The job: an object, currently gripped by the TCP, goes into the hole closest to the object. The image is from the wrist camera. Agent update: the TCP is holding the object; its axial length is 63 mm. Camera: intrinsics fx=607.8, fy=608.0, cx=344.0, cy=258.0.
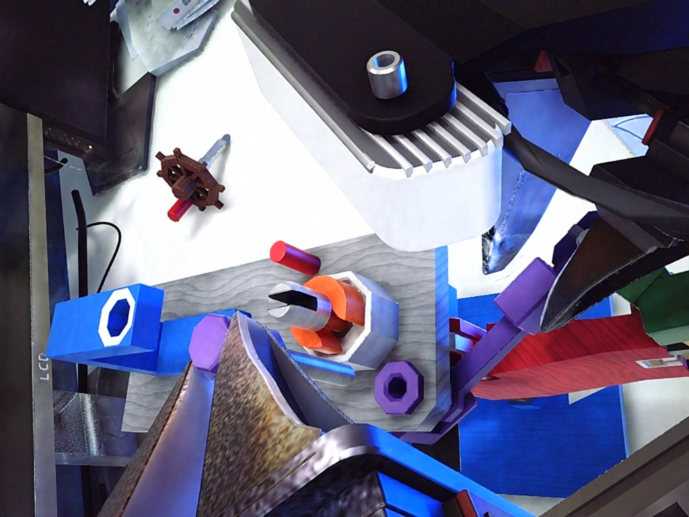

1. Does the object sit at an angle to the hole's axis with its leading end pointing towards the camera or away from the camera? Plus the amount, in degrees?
away, 4 deg

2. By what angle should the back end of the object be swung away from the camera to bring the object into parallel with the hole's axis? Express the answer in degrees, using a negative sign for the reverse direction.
4

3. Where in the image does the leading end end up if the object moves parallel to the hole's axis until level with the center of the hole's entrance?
(390, 385)

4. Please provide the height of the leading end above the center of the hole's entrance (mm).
23.0 mm

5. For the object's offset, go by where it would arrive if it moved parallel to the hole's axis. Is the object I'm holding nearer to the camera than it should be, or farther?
It's farther than it should be.

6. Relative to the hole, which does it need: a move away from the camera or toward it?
toward

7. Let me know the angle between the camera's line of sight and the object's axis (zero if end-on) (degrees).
34 deg

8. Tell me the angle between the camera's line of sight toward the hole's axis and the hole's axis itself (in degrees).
34 deg

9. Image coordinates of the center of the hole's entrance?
(395, 387)
